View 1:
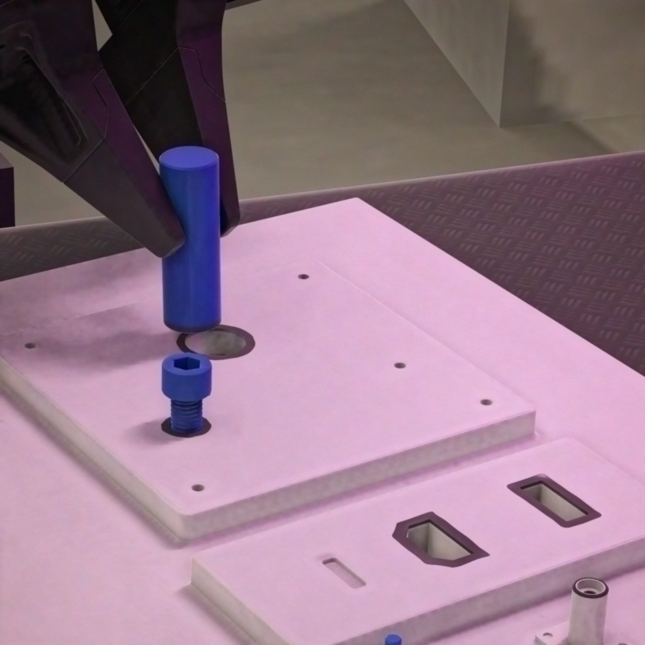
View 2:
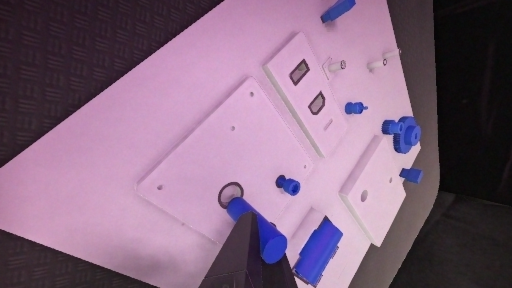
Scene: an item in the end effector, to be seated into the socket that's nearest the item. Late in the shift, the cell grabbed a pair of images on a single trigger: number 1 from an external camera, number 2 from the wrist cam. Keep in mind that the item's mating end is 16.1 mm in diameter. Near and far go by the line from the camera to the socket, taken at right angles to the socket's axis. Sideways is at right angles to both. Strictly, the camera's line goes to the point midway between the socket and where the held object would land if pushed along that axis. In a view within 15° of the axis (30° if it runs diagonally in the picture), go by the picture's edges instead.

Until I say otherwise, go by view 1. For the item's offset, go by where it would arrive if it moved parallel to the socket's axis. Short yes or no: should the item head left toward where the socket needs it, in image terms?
No
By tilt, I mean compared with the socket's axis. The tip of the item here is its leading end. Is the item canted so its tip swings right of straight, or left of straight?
Right
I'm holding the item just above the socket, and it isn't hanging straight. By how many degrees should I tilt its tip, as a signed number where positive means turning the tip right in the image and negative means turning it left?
-2°
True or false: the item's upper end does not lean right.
true
